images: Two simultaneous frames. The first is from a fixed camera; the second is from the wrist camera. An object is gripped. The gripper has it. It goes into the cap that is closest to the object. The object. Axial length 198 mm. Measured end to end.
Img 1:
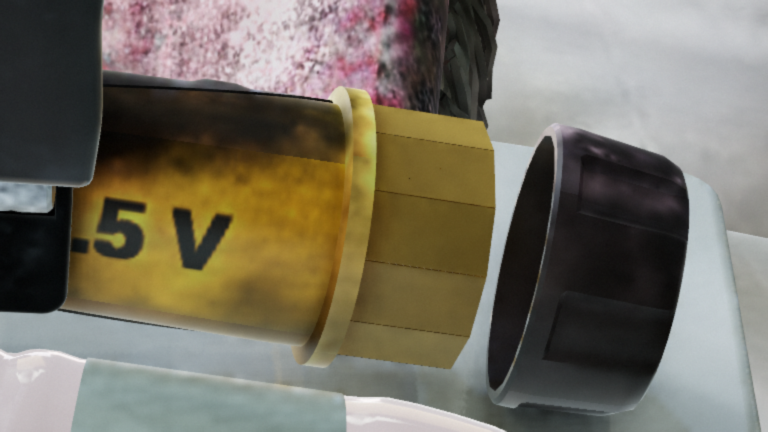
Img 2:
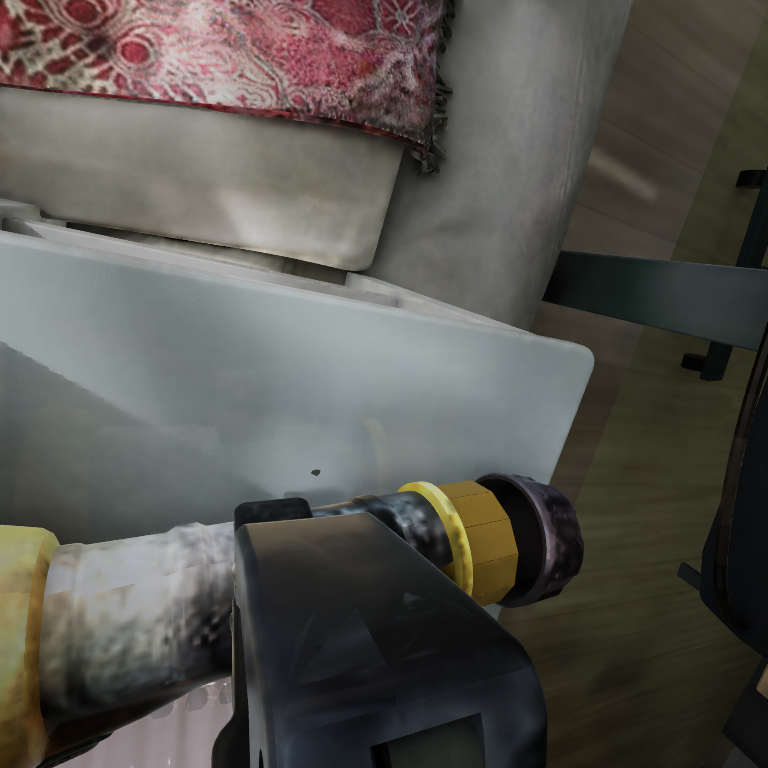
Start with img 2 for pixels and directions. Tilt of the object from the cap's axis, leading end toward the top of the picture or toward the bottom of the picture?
up
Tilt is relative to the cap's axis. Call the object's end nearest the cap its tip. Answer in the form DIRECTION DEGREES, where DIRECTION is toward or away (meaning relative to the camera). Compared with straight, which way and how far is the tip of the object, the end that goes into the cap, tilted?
toward 4
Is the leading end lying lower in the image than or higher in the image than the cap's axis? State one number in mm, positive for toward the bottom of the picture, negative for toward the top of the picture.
0.2
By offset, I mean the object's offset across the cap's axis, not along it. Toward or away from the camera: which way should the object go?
Away from the camera
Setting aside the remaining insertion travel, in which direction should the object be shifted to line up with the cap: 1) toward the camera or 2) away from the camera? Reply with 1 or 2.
2
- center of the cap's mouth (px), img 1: (520, 262)
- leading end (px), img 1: (458, 245)
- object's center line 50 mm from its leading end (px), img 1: (185, 206)
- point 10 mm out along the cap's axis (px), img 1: (466, 251)
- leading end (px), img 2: (475, 539)
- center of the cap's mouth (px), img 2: (496, 537)
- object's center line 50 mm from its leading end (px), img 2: (360, 565)
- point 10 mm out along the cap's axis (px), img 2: (477, 538)
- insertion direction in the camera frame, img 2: [0.86, 0.12, 0.49]
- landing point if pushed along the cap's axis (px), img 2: (497, 537)
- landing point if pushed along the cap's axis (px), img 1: (521, 259)
